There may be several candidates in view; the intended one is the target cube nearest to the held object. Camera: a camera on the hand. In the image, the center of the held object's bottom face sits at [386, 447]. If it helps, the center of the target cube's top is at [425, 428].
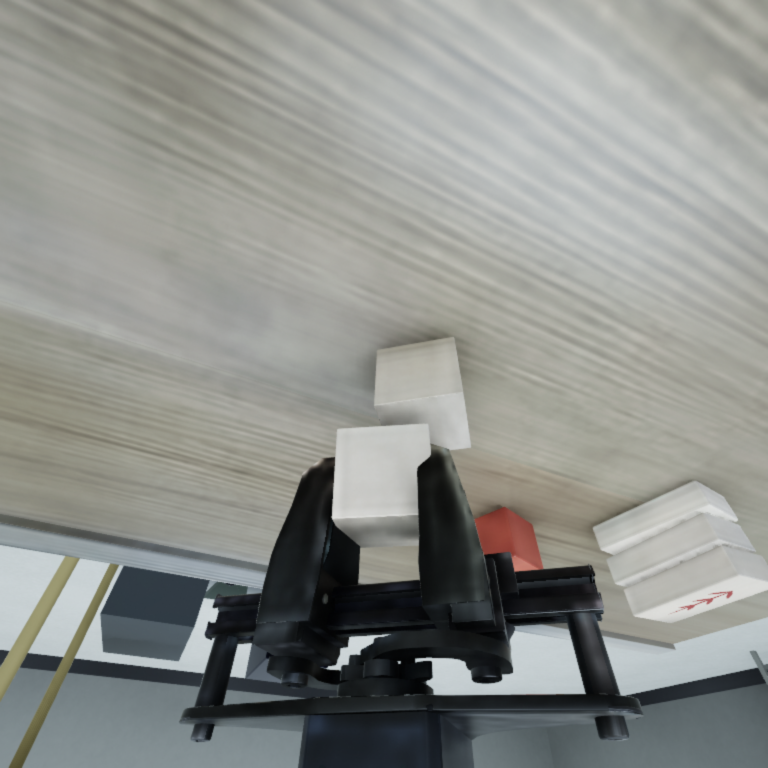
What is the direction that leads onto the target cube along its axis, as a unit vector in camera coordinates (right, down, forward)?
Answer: [0.02, -0.69, 0.72]

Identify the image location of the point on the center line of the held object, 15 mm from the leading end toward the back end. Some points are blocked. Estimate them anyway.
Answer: [387, 489]

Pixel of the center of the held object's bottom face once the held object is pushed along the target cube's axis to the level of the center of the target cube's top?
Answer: [386, 436]

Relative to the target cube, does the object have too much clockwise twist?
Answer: Yes.

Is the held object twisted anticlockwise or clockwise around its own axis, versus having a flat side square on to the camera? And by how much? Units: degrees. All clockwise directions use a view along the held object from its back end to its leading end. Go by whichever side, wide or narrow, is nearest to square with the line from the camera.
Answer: 4 degrees anticlockwise

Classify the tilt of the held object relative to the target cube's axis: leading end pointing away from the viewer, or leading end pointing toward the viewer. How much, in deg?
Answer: 9 degrees toward

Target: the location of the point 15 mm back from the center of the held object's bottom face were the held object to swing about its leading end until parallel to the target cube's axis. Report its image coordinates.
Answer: [385, 486]

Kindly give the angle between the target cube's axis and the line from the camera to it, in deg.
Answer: 50

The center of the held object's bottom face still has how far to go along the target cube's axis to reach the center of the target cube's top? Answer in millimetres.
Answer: 4.5 mm

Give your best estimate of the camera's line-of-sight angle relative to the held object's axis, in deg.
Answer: 62

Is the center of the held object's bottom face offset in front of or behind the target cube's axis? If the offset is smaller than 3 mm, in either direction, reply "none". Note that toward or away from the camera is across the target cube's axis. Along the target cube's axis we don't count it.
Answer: Behind

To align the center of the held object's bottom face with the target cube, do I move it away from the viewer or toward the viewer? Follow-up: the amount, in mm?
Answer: 4.4 mm toward

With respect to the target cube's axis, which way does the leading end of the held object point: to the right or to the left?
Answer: Left

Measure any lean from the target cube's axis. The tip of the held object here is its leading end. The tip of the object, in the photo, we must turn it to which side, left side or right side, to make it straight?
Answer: right

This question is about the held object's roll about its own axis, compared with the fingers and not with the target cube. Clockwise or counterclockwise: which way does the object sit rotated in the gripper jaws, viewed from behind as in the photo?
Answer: Clockwise

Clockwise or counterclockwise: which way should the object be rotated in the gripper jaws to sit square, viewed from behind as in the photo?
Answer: Counterclockwise

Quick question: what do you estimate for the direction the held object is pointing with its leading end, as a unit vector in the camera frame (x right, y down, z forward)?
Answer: [-0.02, -0.80, 0.60]

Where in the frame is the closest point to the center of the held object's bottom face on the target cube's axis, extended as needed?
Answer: [425, 438]
